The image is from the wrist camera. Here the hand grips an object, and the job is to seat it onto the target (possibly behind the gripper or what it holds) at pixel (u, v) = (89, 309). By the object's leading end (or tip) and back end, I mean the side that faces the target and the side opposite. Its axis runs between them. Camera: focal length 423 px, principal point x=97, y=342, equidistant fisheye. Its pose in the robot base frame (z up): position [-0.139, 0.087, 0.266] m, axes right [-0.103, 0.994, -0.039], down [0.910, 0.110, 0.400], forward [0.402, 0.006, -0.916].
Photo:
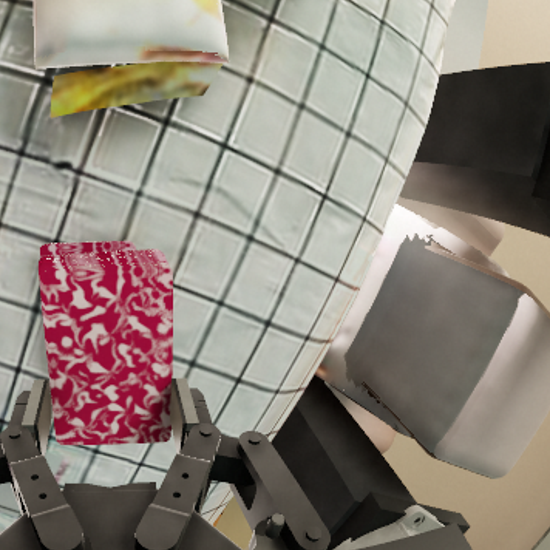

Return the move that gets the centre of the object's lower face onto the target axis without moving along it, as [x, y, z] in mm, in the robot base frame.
[9.1, -11.5, 0.0]
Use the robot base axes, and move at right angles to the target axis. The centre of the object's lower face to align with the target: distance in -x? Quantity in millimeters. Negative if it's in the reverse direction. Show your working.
Move right ≈ -11.5 mm, along [0.00, 1.00, 0.00]
Move away from the camera ≈ 9.1 mm, along [1.00, 0.00, 0.00]
x: -11.5 × 0.0 + 9.1 × 1.0 = 9.1 mm
Answer: -9.1
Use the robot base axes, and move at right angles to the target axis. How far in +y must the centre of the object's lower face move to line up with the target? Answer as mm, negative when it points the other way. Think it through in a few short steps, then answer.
Move right ≈ -11.5 mm, along [0.00, 1.00, 0.00]
Move away from the camera ≈ 9.1 mm, along [1.00, 0.00, 0.00]
y: -11.5 × 1.0 + 9.1 × 0.0 = -11.5 mm
Answer: -11.5
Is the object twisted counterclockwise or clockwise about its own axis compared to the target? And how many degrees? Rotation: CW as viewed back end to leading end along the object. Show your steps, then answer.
Across its leading end, its midline runs from x=46, y=348 to x=167, y=341
Matched to the target, that would run from x=46, y=347 to x=167, y=343
So it's rolled about 1° counterclockwise
Answer: Counterclockwise, 1°
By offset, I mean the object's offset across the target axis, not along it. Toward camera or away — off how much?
9.1 mm toward the camera.
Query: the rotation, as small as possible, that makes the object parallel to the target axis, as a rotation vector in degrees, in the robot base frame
[0, 7, 0]
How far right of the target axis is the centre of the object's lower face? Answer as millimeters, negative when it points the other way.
11.5
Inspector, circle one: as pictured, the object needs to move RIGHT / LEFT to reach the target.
Left
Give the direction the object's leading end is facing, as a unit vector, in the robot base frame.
[0.13, 0.00, -0.99]
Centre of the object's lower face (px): x=106, y=345
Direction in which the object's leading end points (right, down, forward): [0.03, -0.28, 0.96]
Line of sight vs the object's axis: 17°
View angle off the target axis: 19°
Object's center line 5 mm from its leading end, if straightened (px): x=106, y=349
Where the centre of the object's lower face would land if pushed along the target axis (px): x=108, y=298
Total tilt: 7°
